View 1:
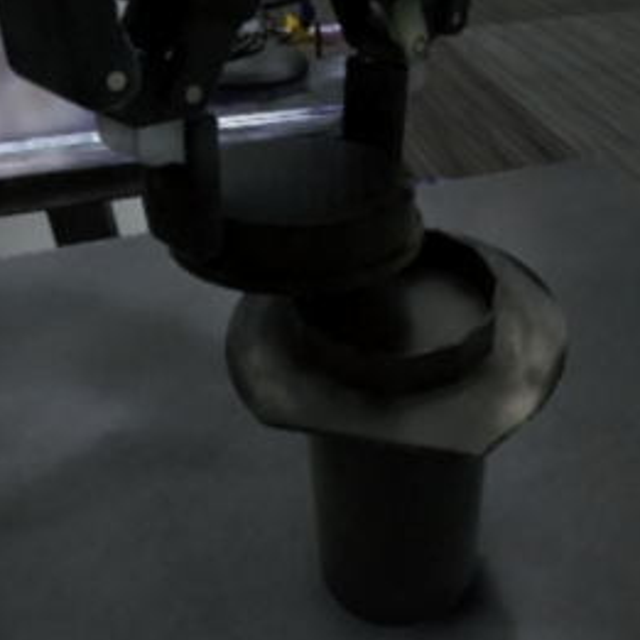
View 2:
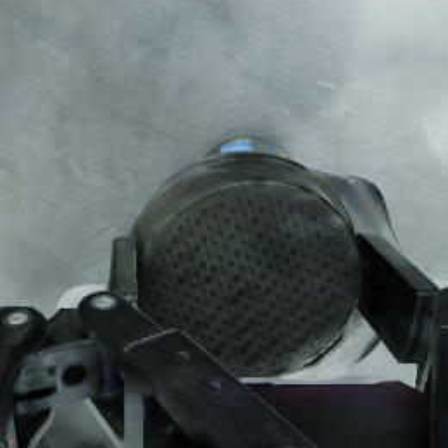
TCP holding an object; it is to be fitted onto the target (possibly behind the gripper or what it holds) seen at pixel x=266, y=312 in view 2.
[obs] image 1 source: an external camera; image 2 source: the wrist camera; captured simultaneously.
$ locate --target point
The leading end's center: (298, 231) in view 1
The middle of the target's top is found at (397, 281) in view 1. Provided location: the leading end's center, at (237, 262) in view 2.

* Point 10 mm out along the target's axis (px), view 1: (397, 255)
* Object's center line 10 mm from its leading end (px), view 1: (298, 200)
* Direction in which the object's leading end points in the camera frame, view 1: [-0.07, 0.92, 0.39]
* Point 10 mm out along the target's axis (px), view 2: (269, 327)
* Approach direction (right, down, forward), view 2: [0.12, -0.43, 0.89]
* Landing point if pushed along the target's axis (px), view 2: (236, 243)
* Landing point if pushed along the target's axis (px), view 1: (301, 267)
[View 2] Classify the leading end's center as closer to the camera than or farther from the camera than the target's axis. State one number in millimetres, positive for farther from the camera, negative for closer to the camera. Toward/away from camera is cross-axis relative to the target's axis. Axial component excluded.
-29
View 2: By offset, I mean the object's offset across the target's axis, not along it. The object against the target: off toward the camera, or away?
toward the camera
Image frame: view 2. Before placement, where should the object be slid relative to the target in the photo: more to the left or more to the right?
It should be slid more to the right.
